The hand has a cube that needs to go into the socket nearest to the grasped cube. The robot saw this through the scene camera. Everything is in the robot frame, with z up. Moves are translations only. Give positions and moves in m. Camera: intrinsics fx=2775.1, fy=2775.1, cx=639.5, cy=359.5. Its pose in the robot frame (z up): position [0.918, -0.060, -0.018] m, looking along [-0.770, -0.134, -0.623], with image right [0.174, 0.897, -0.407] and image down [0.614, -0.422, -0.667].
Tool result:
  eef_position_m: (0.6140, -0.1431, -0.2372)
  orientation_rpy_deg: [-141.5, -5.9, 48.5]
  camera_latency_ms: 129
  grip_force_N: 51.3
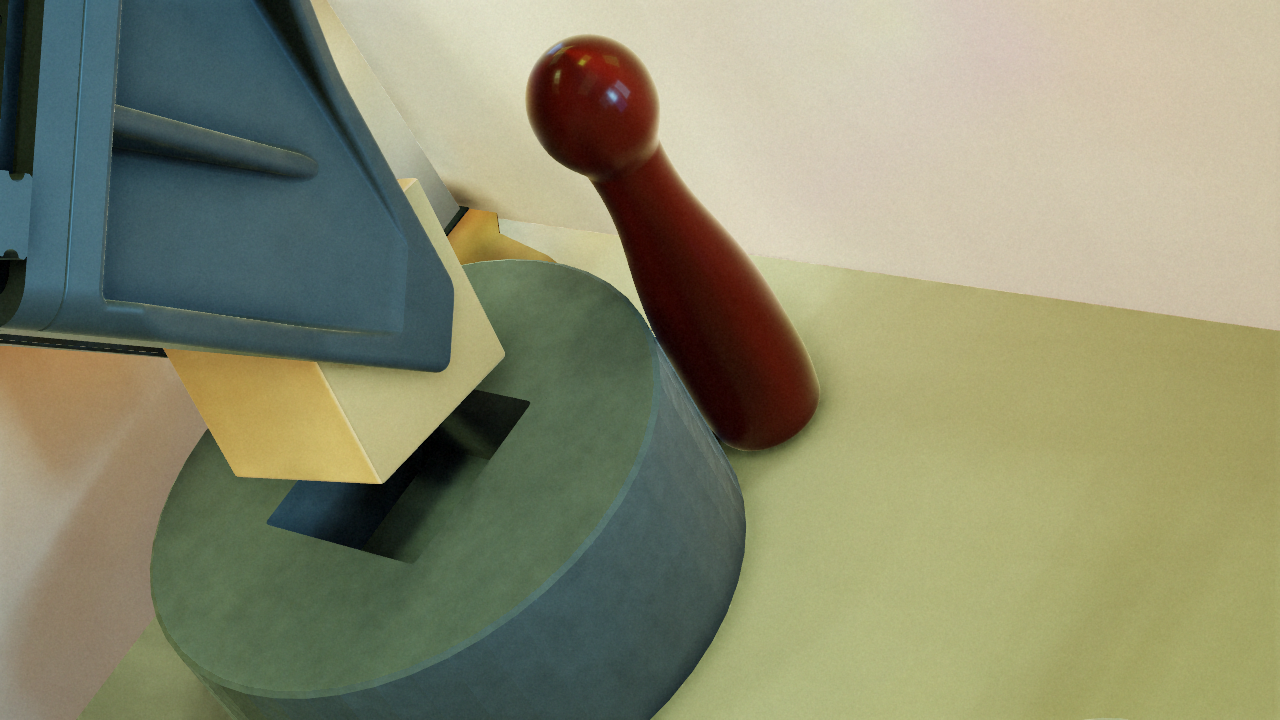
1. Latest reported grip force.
51.3 N
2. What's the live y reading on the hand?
-0.1431 m
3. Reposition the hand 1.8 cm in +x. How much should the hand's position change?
(0.0180, 0.0000, 0.0000)
